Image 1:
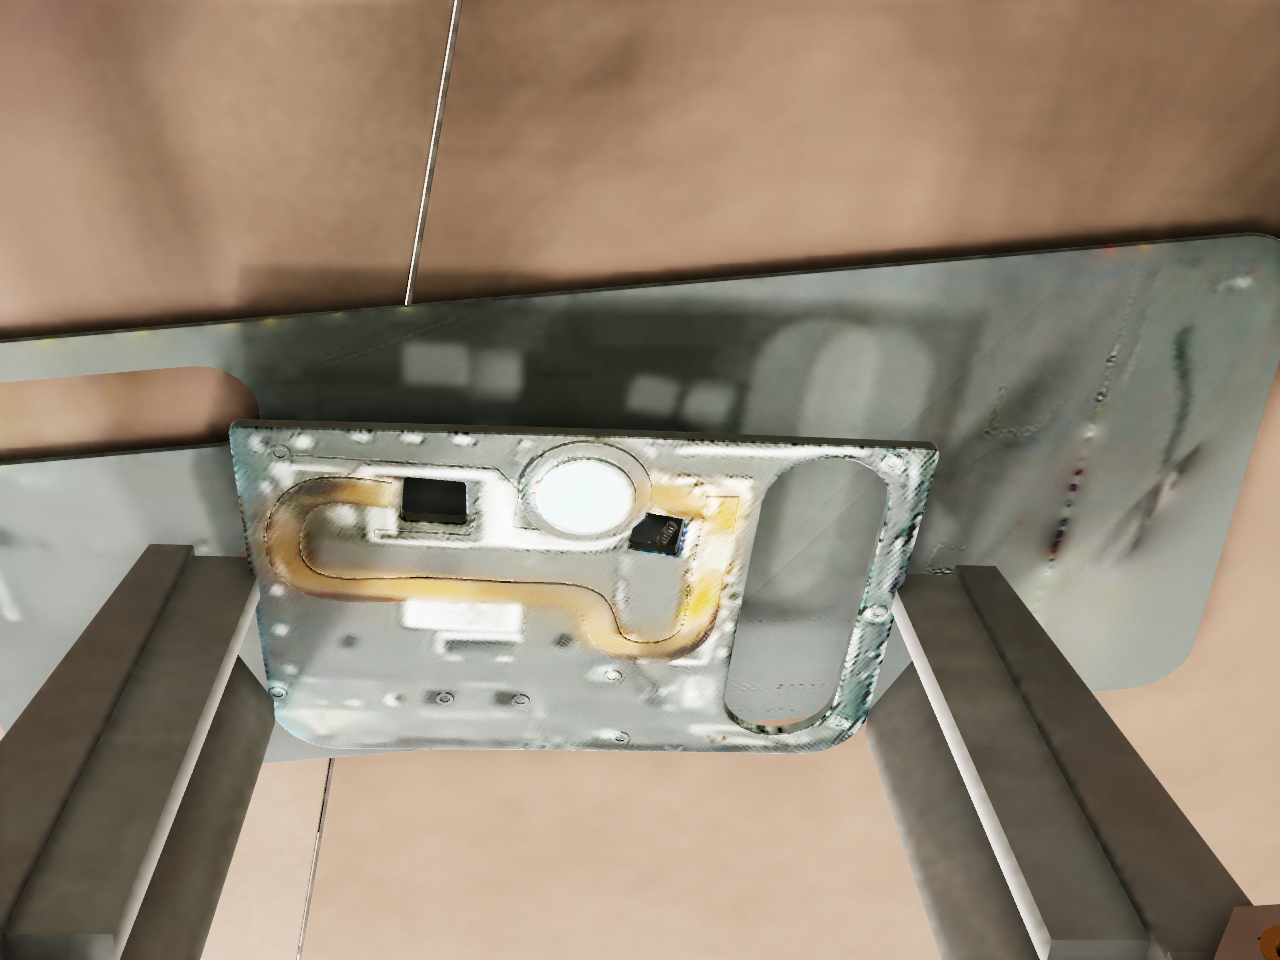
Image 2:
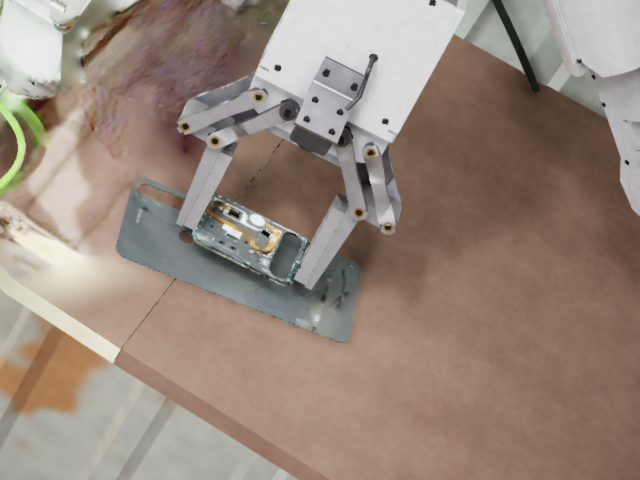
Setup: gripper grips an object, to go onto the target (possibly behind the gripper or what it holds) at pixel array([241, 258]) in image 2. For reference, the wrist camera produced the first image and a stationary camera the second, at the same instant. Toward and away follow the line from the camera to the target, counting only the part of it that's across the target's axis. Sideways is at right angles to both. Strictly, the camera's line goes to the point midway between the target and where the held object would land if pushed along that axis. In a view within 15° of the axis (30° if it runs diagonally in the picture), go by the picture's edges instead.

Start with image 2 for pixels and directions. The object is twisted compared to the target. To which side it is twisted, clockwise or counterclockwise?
Clockwise
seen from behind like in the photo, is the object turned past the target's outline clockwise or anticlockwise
clockwise
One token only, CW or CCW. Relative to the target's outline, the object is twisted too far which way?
CW
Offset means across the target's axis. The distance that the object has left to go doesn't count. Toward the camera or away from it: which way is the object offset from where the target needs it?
Away
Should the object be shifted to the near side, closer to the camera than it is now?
Yes
